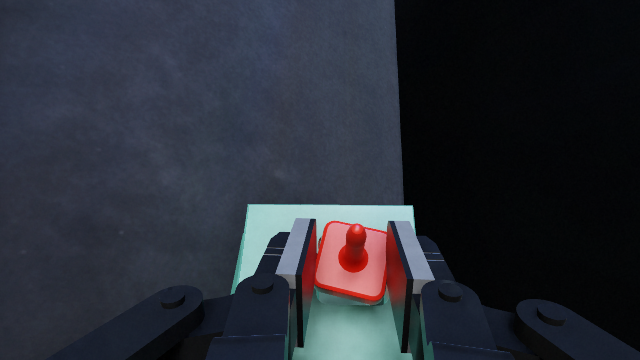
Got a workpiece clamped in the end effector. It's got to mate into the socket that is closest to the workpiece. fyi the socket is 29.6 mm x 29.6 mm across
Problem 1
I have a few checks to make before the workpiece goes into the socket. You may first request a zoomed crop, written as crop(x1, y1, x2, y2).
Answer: crop(270, 180, 450, 360)
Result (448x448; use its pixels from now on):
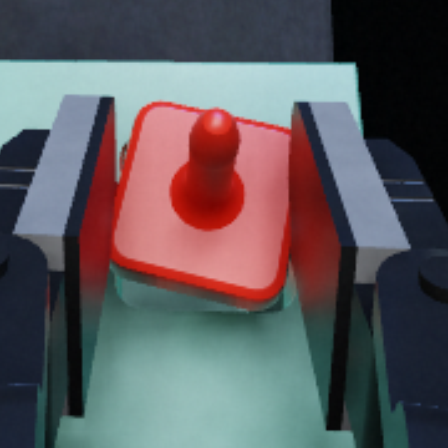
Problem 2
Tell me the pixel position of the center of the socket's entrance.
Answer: (204, 218)
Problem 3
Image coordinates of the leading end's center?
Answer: (205, 208)
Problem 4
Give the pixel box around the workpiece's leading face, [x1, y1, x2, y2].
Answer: [99, 111, 304, 318]
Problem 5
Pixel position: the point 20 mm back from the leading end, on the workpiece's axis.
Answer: (211, 166)
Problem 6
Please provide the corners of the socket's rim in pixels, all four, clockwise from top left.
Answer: (120, 132), (289, 135), (299, 313), (113, 308)
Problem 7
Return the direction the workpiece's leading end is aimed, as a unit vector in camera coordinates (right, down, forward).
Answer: [0.04, 0.48, 0.88]
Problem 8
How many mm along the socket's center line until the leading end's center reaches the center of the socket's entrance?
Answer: Can't tell exactly when looking along the axis: roughly 11 to 27 mm. A look from the side would settle it.
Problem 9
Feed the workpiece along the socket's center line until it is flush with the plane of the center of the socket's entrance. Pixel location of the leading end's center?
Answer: (202, 236)
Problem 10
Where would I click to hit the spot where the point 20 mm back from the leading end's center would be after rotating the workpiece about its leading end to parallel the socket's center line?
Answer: (209, 169)
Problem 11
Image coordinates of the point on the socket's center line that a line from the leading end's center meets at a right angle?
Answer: (208, 188)
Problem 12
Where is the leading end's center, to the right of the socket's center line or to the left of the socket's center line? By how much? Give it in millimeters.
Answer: 0.6 mm left
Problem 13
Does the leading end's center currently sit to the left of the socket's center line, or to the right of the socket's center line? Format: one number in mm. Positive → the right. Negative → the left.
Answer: -0.6
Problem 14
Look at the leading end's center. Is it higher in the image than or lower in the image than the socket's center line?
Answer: lower
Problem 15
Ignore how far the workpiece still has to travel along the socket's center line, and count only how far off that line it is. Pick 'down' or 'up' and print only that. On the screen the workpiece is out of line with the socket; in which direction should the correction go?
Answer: up
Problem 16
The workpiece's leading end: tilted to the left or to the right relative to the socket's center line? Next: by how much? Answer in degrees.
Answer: 1° left
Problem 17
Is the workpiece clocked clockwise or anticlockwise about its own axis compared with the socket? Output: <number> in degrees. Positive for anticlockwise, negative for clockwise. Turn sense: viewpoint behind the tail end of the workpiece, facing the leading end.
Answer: -12
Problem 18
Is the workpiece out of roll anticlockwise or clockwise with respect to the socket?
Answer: clockwise
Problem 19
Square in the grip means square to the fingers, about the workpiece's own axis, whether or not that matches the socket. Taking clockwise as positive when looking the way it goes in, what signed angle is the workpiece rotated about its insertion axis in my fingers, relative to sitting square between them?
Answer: 11°
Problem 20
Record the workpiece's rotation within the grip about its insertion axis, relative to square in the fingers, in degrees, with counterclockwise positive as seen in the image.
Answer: -11°
